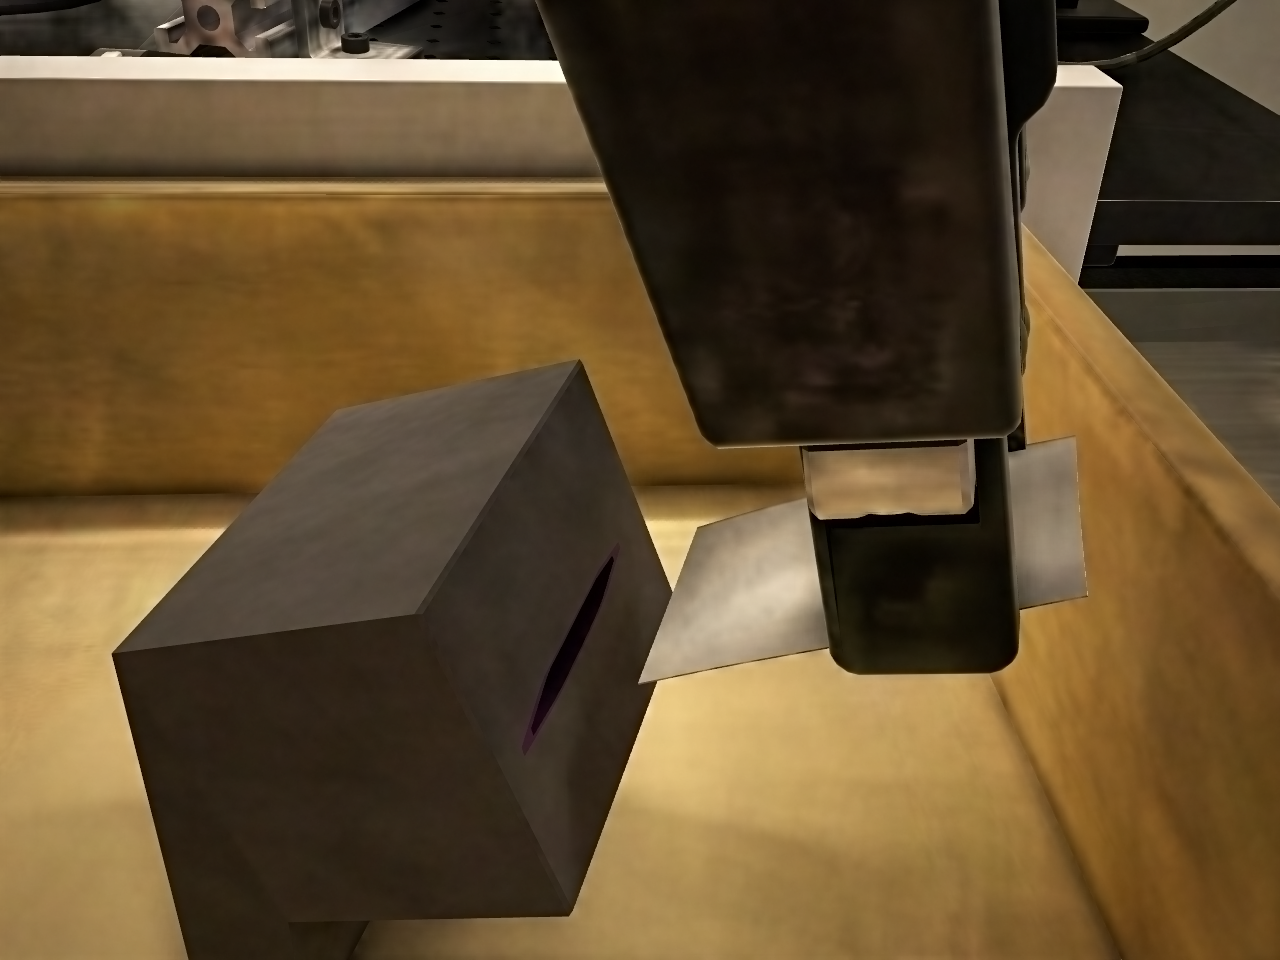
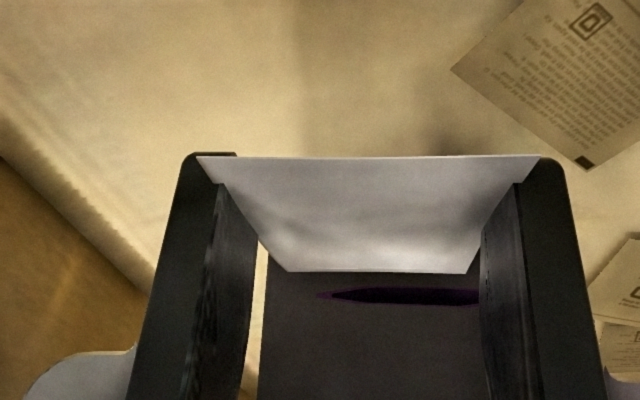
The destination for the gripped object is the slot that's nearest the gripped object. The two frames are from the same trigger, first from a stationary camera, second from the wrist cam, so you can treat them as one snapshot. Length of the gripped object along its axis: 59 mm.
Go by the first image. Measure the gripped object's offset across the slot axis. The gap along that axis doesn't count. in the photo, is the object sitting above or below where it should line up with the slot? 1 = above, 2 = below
1

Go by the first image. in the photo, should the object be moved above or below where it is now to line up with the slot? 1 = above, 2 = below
2

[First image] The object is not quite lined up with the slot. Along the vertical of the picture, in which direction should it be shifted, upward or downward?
Downward

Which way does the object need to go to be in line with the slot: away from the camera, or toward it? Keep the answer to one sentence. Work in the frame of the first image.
It needs to go toward the camera.

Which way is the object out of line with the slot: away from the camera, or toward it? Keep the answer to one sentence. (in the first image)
It is out of line away from the camera.

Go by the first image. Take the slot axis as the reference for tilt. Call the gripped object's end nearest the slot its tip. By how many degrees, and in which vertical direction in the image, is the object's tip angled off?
5.7° down

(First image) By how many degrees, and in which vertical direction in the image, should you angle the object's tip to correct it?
5.7° up

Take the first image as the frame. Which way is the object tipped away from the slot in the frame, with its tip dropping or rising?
dropping
